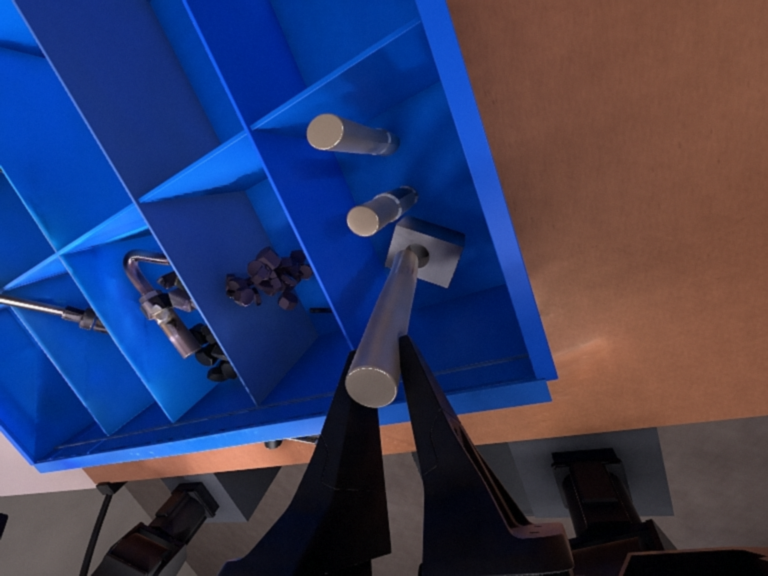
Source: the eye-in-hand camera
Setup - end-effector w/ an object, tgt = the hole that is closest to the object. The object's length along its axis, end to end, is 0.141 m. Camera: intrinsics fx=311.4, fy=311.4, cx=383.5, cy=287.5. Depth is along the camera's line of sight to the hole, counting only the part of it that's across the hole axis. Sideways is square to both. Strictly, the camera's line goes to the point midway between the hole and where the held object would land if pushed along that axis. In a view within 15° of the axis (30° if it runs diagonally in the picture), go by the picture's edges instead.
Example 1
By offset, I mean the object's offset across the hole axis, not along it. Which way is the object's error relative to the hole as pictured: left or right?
Left

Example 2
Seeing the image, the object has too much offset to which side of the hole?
The left

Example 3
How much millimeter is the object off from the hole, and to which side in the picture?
5.0 mm to the left

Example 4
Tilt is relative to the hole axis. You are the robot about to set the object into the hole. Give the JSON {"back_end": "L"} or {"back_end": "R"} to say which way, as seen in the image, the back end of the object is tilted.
{"back_end": "R"}

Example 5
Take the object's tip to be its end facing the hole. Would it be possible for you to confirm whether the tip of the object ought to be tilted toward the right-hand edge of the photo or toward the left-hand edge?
It ought to be tilted toward the right-hand edge.

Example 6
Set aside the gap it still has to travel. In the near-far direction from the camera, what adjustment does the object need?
Move it nearer the camera.
